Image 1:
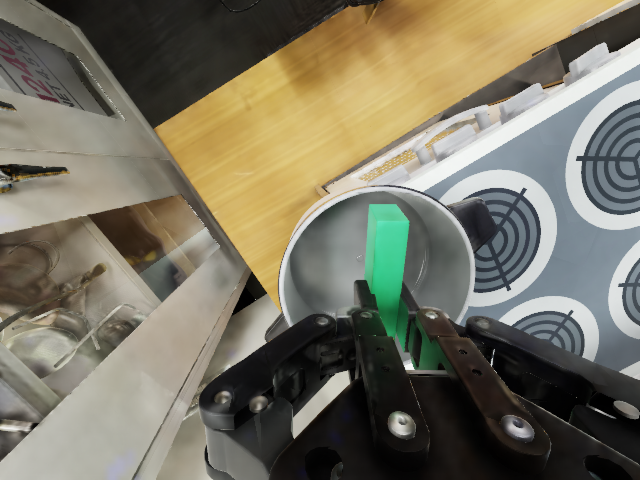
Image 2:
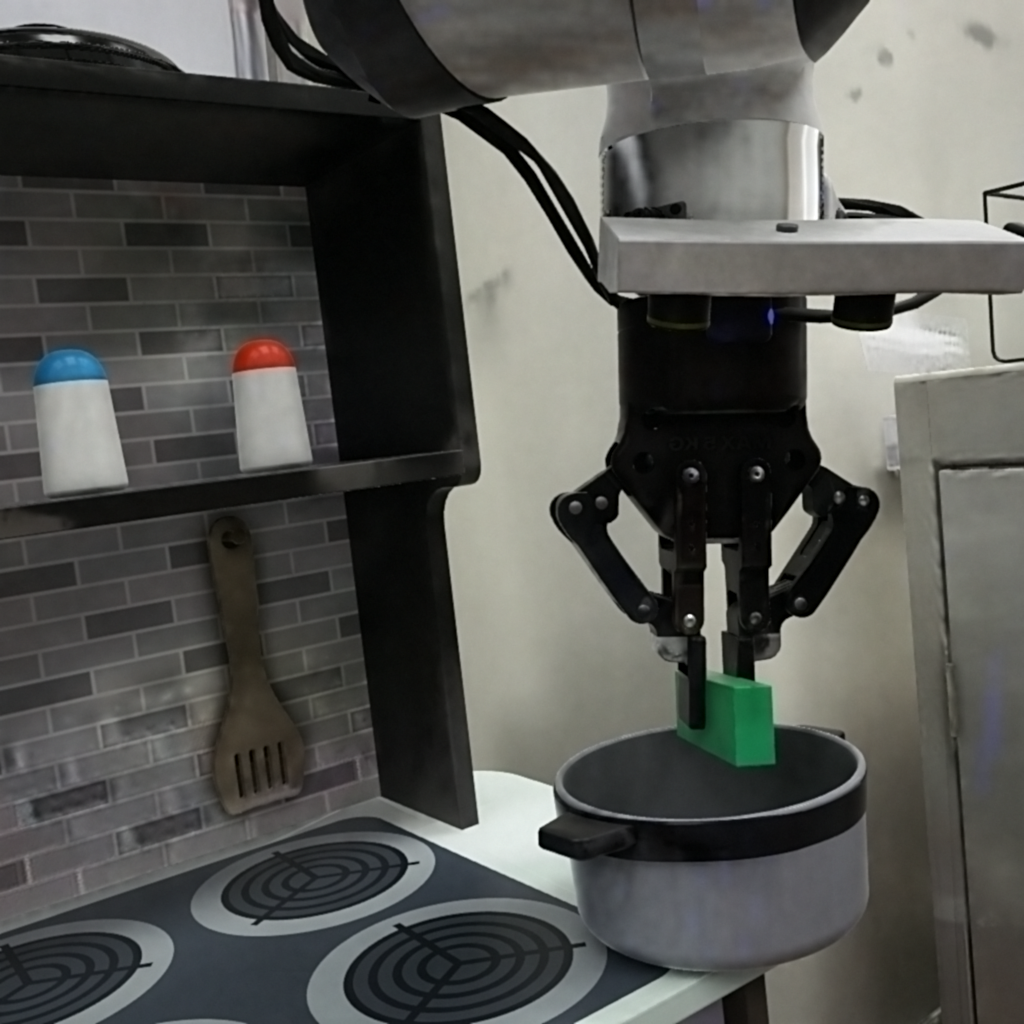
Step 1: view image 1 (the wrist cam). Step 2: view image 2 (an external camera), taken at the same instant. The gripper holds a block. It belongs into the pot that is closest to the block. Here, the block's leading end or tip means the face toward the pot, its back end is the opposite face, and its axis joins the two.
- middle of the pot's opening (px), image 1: (379, 286)
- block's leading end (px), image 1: (376, 278)
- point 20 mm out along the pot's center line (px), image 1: (389, 300)
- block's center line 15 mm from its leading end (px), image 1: (380, 291)
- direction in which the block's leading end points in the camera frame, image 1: [0.01, -0.38, 0.93]
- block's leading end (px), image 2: (721, 748)
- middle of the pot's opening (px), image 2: (706, 764)
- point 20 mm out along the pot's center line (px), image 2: (700, 717)
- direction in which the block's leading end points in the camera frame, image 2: [0.04, 1.00, -0.08]
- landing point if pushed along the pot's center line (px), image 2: (723, 769)
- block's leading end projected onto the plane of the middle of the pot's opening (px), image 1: (372, 273)
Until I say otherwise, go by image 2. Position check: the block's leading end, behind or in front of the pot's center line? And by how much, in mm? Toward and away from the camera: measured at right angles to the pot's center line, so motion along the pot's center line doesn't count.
7.7 mm in front
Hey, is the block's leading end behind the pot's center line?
no
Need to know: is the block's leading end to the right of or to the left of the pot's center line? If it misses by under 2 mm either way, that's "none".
right
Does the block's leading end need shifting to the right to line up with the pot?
no
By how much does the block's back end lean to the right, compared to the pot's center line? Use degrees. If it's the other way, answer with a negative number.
3.0
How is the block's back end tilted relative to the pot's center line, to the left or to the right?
right
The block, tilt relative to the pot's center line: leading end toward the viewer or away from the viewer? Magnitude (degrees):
9.2° toward
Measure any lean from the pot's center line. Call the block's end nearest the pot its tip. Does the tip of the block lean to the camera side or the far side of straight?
It leans to the camera side, by 9.2°.
